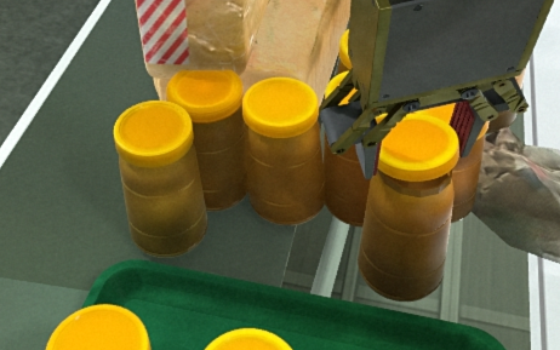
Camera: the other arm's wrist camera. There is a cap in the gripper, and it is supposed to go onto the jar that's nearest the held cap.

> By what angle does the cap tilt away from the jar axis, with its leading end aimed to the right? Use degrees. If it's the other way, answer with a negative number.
7

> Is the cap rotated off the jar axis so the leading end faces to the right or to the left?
right

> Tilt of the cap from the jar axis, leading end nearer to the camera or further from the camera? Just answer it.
nearer

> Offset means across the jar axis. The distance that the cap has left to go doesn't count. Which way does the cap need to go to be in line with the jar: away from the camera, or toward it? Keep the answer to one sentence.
It needs to go away from the camera.

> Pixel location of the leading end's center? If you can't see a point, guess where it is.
[414, 151]

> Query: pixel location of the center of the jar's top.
[415, 162]

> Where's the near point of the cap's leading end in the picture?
[410, 181]

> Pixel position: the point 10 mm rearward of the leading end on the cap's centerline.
[414, 140]

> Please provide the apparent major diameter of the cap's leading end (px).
88

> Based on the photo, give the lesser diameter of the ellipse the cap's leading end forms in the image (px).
56

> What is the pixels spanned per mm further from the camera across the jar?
1.0

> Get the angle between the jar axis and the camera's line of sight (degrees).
45

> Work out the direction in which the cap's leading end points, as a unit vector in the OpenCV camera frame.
[0.15, 0.85, 0.51]

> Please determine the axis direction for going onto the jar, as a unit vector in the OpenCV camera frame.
[0.04, 0.80, 0.60]

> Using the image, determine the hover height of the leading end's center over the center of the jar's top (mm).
15.9

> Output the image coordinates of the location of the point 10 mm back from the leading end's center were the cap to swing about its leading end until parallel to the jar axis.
[415, 141]

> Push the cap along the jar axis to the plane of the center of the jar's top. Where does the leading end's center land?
[412, 168]
